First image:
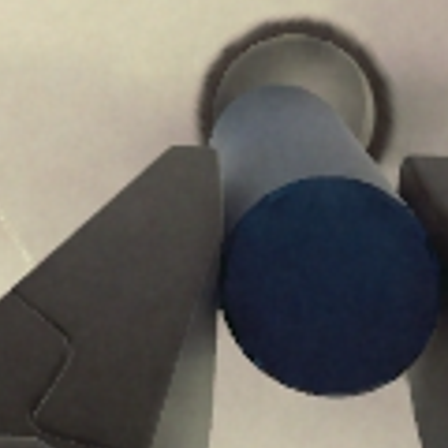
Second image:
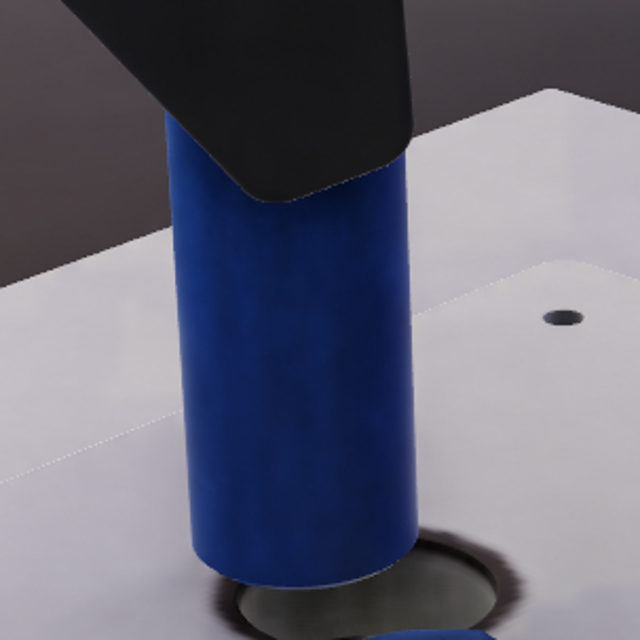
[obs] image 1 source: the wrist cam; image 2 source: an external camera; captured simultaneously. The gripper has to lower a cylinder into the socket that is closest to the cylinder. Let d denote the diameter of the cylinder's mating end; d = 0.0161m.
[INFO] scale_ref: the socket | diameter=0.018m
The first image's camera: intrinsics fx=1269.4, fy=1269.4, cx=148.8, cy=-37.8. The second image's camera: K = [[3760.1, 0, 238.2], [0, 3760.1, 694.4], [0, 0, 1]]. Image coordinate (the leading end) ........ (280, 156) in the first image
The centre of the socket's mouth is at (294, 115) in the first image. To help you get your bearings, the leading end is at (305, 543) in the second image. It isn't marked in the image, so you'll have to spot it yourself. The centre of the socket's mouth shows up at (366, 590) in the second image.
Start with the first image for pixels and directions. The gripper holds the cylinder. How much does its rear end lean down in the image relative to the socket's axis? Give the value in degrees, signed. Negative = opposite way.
0
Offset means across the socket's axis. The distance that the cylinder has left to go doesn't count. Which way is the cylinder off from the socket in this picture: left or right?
left
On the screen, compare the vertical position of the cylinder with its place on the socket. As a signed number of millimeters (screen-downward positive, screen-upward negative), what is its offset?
+3.9 mm
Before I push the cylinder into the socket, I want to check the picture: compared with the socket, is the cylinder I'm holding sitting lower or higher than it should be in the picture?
lower
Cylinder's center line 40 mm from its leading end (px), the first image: (319, 254)
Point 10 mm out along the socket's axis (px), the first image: (303, 130)
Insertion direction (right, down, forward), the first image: [0.02, -0.03, 1.00]
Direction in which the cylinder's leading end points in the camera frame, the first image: [0.03, -0.04, 1.00]
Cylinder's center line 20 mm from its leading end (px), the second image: (292, 275)
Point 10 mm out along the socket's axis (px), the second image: (362, 460)
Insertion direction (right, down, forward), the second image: [0.05, 0.88, 0.47]
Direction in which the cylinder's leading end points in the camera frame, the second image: [0.05, 0.88, 0.47]
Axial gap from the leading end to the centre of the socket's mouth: 3.3 mm
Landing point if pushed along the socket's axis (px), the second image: (307, 585)
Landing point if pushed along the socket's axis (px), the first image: (278, 151)
